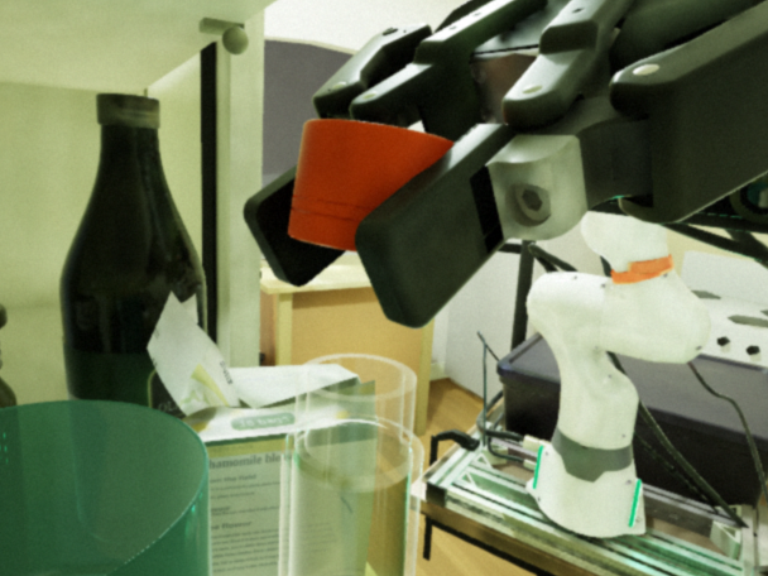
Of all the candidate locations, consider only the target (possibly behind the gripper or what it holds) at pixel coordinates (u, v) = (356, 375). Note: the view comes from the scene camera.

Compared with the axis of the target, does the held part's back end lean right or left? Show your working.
Leading end at [364, 246]
20 mm back along its center line: [380, 147]
If it were straight, that would be at [369, 145]
The difference has a component of 10.5 px right
At about 5.05 px/mm, that's 10.5 / 5.05 = 2.1 mm
Its back end leans asin(2.1 / 20) = 6° that way, so its leading end points left
Answer: right

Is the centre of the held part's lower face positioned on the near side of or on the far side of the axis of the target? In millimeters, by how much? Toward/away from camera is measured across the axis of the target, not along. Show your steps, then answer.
Leading end at [364, 246], target at [356, 375]
Gap along the axis ≈ 28.2 mm
Pushed straight on, it lands at [358, 375]
Its miss has a component of 0.1 px to the far side
Scale that way ≈ 1.82 px/mm
Offset = 0.1 / 1.82 = 0.1 mm
Answer: far side, 0.1 mm

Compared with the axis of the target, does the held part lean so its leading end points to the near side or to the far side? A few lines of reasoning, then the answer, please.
If it were straight, the held part would be seen about 81° from end-on
It's seen about 85° from end-on
Its back end leans 85 - 81 = 4° to the far side, so its leading end points to the near side
Answer: near side

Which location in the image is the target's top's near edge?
[355, 401]

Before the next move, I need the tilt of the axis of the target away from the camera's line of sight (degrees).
67°

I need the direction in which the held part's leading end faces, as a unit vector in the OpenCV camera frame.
[-0.16, 0.98, 0.14]

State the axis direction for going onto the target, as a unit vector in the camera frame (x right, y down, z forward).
[-0.05, 0.97, 0.22]
